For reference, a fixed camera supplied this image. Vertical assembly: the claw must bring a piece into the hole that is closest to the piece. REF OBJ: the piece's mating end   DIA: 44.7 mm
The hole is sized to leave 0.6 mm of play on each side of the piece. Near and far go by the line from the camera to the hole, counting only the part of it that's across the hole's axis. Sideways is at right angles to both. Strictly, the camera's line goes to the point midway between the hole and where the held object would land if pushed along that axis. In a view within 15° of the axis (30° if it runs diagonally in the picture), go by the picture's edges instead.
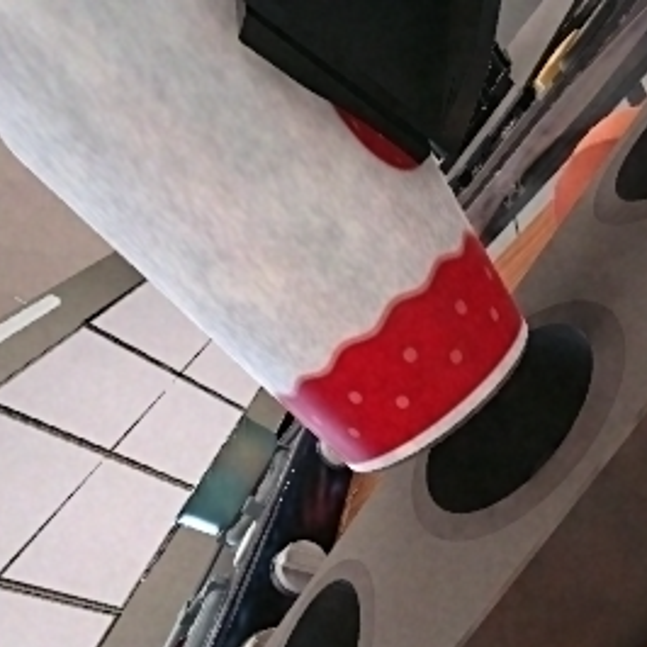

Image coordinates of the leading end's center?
(432, 393)
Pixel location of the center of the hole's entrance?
(494, 414)
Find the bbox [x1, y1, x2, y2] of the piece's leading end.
[350, 322, 531, 475]
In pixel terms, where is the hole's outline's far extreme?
(459, 390)
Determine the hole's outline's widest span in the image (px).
225
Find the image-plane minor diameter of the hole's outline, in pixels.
113
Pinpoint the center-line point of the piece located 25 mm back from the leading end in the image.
(345, 283)
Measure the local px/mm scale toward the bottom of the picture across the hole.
4.8
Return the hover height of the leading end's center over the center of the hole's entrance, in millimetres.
13.5
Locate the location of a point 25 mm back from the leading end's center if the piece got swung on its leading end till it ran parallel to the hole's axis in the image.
(321, 311)
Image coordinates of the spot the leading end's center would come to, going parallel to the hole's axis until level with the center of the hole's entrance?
(479, 428)
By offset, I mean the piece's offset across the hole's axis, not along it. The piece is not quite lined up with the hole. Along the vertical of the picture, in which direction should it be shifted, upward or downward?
Upward
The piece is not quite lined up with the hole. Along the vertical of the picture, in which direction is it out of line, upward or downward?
Downward
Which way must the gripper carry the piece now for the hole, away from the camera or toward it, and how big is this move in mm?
Toward the camera, 1.6 mm.
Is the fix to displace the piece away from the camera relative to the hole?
No
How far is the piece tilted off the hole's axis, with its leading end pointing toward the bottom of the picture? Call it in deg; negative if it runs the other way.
+14
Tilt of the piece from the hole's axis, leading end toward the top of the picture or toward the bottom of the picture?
down
